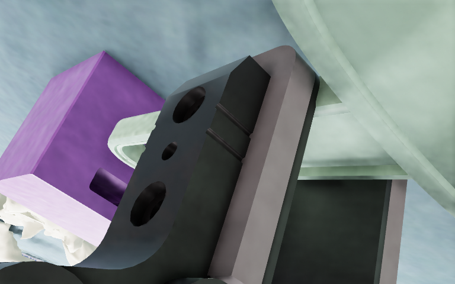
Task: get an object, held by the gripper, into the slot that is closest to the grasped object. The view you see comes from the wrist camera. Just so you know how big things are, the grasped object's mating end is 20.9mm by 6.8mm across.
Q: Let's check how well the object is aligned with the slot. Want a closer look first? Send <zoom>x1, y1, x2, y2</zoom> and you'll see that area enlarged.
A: <zoom>0, 70, 200, 270</zoom>
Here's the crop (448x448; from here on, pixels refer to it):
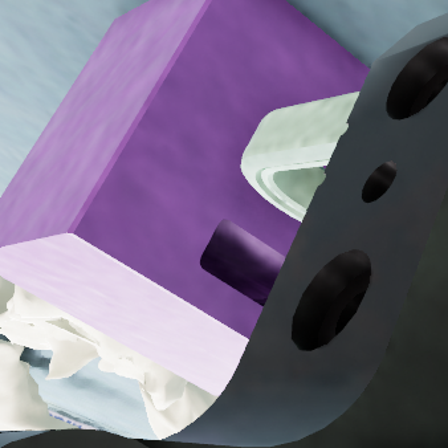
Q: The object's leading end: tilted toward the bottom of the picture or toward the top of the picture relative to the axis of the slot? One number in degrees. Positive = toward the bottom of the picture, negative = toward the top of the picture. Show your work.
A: Leading end at (287, 184)
10 mm back along its center line: (332, 179)
If it were straight, that would be at (333, 174)
The difference has a component of 5.6 px toward the bottom of the picture
At about 8.78 px/mm, that's 5.6 / 8.78 = 0.6 mm
Its back end leans asin(0.6 / 10) = 3° that way, so its leading end points toward the top of the picture
Final answer: -3
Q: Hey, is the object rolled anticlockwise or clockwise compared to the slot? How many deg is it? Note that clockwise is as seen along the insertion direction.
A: Anticlockwise, 1°
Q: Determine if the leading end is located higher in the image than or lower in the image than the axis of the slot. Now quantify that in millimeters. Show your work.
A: Leading end at (287, 184), slot at (273, 281)
Gap along the axis ≈ 16.3 mm
Pushed straight in, it lands at (221, 198)
Its miss has a component of 89.8 px toward the top of the picture
Scale that way ≈ 7.55 px/mm
Offset = 89.8 / 7.55 = 11.9 mm
Final answer: Higher, 11.9 mm
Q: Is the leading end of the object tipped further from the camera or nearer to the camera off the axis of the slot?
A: Further
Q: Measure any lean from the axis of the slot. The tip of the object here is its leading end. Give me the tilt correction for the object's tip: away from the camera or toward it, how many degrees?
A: Toward the camera, 2°
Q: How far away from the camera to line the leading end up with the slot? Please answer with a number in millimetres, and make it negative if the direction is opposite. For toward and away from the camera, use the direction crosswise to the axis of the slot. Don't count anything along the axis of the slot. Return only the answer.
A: 5.9
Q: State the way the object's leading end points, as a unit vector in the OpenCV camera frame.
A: [-0.66, 0.06, 0.75]
